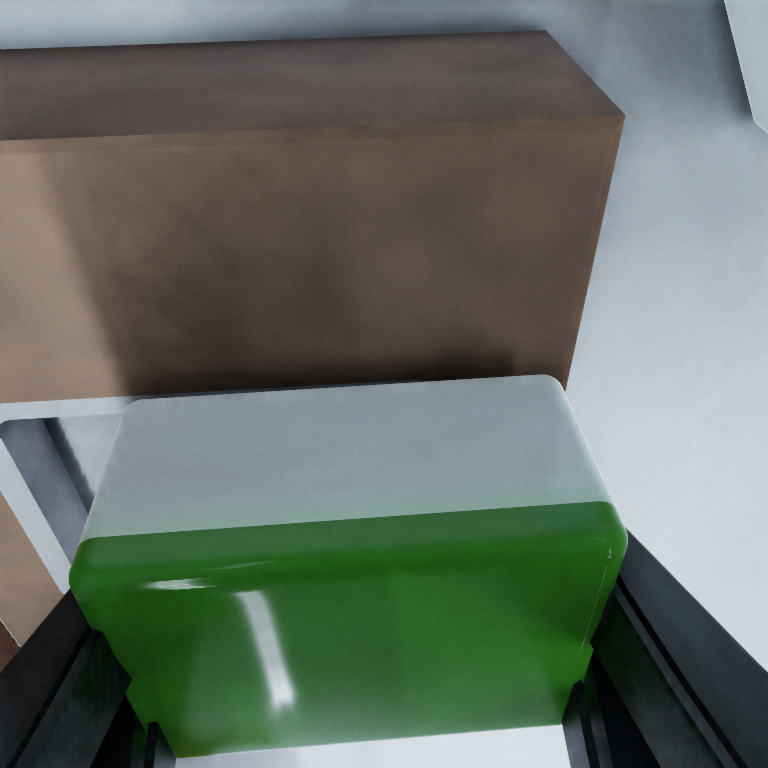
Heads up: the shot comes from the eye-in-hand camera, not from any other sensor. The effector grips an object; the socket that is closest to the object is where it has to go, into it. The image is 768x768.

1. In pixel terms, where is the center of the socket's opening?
[227, 504]
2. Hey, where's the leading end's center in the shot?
[352, 486]
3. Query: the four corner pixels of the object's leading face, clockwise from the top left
[124, 393], [558, 366], [524, 556], [187, 581]
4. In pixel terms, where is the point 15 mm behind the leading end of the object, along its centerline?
[356, 579]
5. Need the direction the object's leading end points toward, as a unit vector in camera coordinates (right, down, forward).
[-0.08, -0.62, 0.78]
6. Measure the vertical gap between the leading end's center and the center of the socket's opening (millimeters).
5.0 mm
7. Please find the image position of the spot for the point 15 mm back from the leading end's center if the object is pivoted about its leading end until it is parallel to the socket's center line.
[356, 582]
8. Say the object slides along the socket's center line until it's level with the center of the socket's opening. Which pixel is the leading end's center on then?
[350, 458]
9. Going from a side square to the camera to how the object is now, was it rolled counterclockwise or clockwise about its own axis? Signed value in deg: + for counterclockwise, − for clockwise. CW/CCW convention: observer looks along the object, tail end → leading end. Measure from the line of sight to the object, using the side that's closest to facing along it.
1
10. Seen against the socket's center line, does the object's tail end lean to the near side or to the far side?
near side
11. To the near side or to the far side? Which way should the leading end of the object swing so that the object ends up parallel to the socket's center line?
near side
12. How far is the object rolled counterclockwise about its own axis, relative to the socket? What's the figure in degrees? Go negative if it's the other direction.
0
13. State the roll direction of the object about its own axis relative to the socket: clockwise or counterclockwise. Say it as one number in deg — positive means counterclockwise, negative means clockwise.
0
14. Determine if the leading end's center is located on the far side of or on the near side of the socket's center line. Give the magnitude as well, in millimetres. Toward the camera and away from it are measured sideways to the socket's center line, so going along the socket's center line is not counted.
near side, 10.7 mm
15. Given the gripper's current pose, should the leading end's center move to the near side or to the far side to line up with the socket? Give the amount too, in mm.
far side, 10.7 mm
